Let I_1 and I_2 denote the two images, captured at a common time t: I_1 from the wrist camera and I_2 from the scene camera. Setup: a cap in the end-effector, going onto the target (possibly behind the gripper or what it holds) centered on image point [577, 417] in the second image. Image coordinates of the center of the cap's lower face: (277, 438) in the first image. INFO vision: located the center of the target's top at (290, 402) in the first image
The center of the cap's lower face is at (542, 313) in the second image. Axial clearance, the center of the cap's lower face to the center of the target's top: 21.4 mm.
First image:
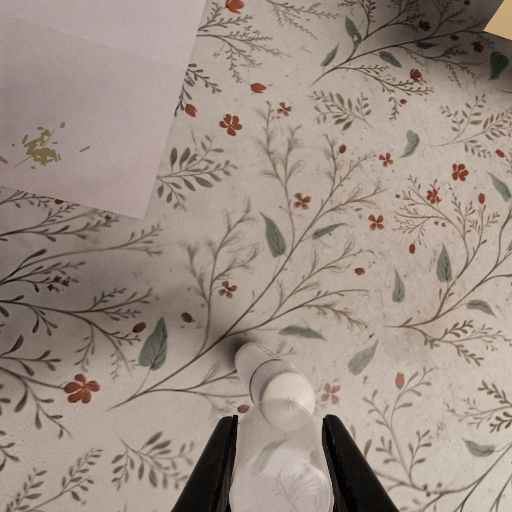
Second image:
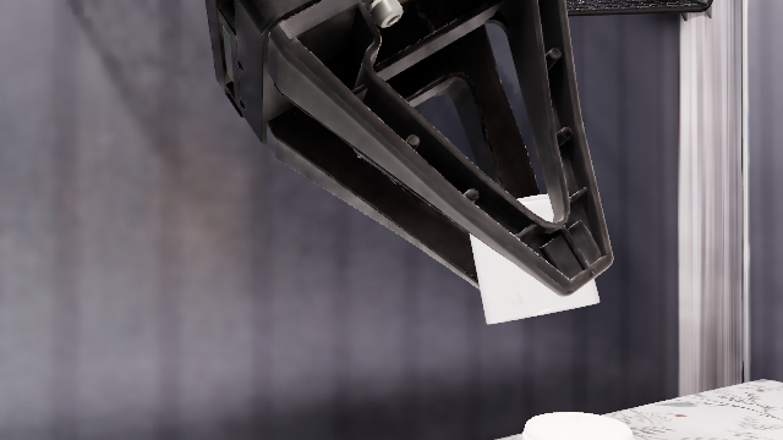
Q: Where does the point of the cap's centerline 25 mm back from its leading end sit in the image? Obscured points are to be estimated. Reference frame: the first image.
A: (281, 499)
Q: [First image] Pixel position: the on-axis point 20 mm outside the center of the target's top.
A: (306, 421)
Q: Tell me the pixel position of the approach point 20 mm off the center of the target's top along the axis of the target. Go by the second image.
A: (577, 325)
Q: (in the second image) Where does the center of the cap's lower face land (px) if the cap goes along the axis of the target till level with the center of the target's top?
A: (543, 406)
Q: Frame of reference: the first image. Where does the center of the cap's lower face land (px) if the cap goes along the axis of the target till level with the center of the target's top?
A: (264, 414)
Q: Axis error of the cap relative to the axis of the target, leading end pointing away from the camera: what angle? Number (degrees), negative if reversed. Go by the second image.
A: -8
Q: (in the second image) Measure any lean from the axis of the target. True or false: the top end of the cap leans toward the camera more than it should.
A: False
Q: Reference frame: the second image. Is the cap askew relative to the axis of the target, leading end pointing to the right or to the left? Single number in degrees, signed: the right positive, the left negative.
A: 13
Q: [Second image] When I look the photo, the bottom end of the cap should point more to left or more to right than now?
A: left
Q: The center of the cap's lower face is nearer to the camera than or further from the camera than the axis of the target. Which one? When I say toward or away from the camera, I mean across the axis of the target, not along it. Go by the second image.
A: further
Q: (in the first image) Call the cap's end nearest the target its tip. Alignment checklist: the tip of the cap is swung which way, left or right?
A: right
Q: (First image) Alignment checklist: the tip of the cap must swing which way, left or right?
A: left
